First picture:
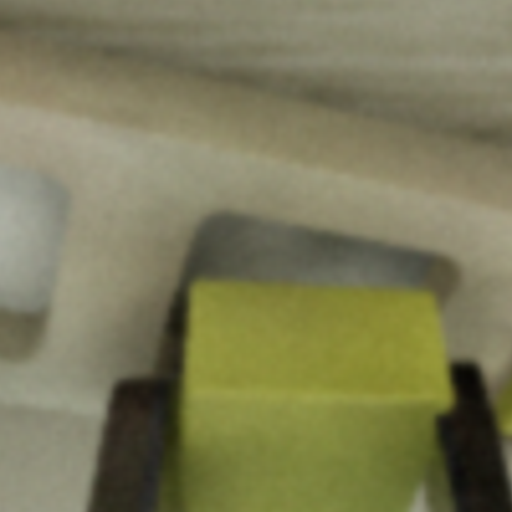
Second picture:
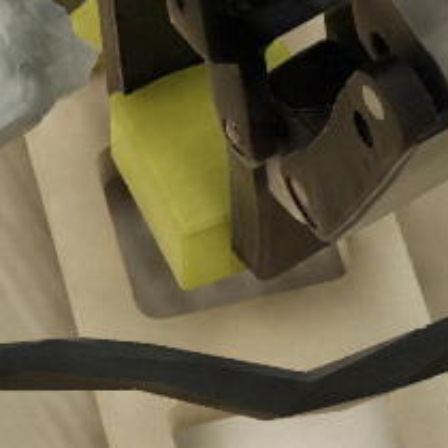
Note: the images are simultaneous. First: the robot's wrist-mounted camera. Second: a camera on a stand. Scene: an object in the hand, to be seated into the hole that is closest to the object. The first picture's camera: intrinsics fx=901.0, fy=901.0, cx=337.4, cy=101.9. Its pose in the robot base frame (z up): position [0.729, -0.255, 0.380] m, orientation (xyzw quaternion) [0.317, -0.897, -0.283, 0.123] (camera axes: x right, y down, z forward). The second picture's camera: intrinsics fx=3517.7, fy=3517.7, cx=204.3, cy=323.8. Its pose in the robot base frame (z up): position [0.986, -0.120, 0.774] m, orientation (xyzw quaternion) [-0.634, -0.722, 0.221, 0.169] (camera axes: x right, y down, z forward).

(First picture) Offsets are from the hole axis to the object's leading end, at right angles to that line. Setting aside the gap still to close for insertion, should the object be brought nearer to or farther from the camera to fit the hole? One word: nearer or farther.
nearer
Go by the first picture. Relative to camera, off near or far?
Far
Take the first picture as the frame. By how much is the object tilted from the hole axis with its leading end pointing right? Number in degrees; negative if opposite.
-1
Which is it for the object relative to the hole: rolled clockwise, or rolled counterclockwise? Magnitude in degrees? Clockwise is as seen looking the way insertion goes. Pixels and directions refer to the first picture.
10 degrees counterclockwise
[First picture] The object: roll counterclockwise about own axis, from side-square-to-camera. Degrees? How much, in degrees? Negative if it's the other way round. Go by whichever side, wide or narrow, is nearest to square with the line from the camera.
-8
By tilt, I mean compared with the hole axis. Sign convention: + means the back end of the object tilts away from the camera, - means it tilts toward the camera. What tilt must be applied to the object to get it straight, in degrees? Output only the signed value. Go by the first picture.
-3
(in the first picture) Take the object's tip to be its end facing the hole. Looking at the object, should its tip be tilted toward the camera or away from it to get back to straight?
away
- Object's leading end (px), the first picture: (301, 354)
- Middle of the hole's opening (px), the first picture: (300, 326)
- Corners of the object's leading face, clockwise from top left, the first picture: (191, 274), (435, 286), (392, 420), (182, 414)
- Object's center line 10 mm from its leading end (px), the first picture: (303, 421)
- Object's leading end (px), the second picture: (232, 194)
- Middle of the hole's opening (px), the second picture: (222, 211)
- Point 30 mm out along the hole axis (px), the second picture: (216, 103)
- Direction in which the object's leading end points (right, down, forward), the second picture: [0.00, 0.57, 0.82]
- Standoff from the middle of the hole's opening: 3.2 mm
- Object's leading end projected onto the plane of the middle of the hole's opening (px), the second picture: (232, 205)
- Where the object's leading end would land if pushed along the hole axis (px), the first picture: (301, 335)
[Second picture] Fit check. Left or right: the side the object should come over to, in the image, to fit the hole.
Left
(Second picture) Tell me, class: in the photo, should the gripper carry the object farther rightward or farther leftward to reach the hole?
It should carry it farther leftward.
